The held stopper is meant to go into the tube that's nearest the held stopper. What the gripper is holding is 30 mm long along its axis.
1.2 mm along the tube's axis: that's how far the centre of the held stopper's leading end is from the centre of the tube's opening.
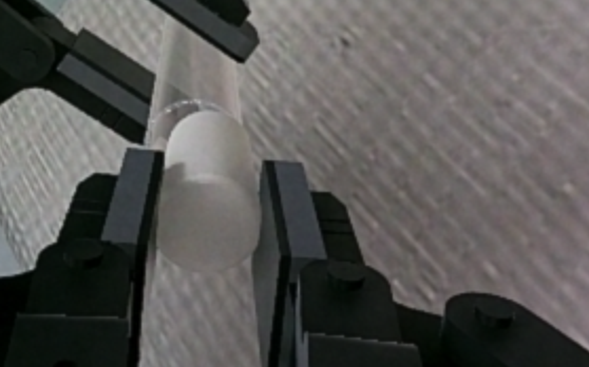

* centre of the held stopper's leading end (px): (209, 145)
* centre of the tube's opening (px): (194, 147)
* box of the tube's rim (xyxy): [150, 106, 238, 188]
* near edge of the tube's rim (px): (195, 105)
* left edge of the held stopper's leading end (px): (168, 145)
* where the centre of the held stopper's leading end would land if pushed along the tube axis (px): (209, 143)
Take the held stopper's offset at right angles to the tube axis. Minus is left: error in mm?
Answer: 2.9 mm
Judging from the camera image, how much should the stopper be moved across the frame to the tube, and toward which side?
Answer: 2.9 mm toward the left
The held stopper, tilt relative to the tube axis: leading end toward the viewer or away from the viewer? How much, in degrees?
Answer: toward, 7°
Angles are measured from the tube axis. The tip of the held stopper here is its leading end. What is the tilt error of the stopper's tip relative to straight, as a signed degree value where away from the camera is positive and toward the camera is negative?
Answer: -7°
